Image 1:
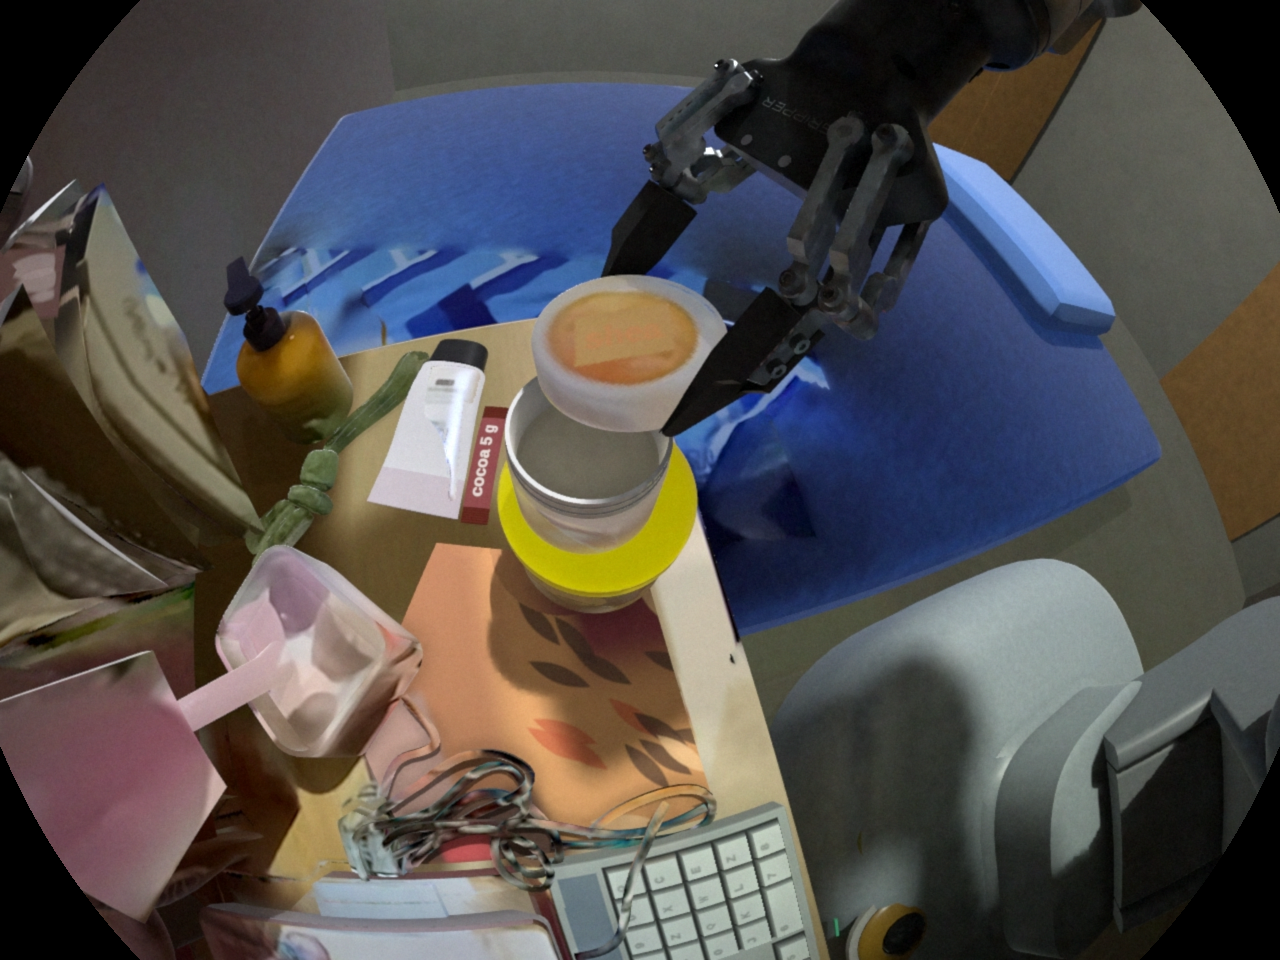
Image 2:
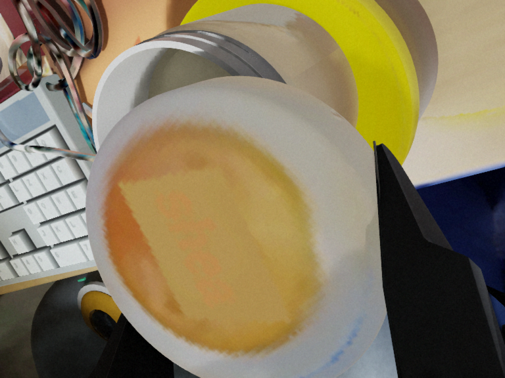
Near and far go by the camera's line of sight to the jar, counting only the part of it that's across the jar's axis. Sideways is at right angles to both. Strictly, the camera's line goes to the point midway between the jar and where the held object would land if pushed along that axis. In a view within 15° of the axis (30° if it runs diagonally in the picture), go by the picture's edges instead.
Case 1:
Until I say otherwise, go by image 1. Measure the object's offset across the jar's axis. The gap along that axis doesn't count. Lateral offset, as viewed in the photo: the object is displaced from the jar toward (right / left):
Right
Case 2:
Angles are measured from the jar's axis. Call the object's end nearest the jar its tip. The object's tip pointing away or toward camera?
toward
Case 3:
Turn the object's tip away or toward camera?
away
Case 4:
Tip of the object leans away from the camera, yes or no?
No
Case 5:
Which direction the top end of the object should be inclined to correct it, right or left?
It should be inclined to the right.
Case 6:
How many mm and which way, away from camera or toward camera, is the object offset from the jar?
23.6 mm away from the camera.
